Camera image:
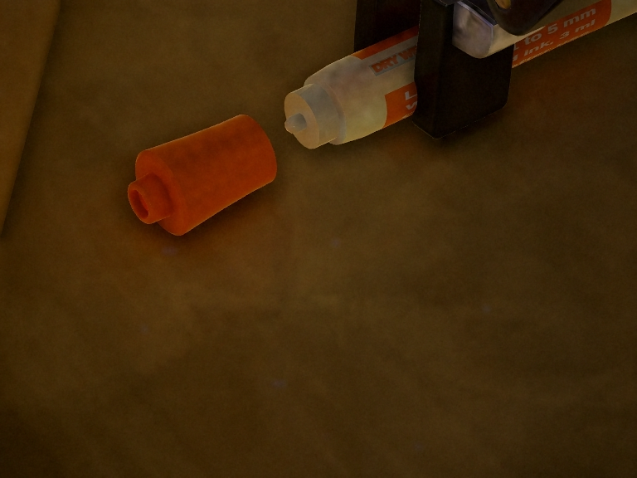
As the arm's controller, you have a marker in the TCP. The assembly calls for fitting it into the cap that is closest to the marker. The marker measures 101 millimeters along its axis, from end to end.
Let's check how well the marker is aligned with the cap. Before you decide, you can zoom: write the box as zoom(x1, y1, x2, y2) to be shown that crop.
zoom(190, 0, 470, 280)
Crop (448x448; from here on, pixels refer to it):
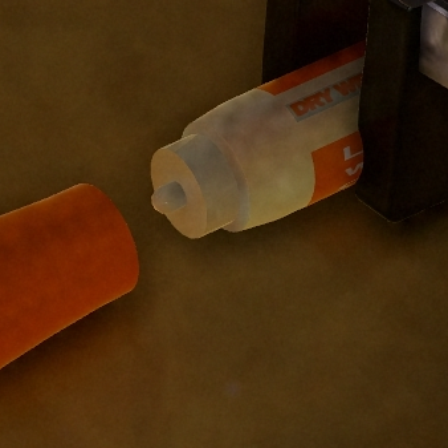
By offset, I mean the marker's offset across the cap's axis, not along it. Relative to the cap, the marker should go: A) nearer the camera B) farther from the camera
B
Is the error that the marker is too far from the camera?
No
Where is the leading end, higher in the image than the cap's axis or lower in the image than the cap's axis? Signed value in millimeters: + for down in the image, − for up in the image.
-1.1
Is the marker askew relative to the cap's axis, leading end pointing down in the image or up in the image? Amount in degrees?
1° up
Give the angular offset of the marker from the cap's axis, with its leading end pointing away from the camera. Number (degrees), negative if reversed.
2
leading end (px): (154, 204)
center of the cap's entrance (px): (103, 238)
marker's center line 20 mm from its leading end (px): (276, 149)
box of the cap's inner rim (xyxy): [71, 189, 135, 287]
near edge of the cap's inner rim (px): (125, 227)
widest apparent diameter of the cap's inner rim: 106 px
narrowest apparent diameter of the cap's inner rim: 48 px
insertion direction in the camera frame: [-0.79, 0.41, -0.46]
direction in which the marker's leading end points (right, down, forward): [-0.81, 0.39, -0.44]
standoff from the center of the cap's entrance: 8.3 mm
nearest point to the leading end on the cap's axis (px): (153, 214)
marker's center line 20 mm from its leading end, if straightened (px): (273, 147)
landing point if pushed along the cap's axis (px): (103, 229)
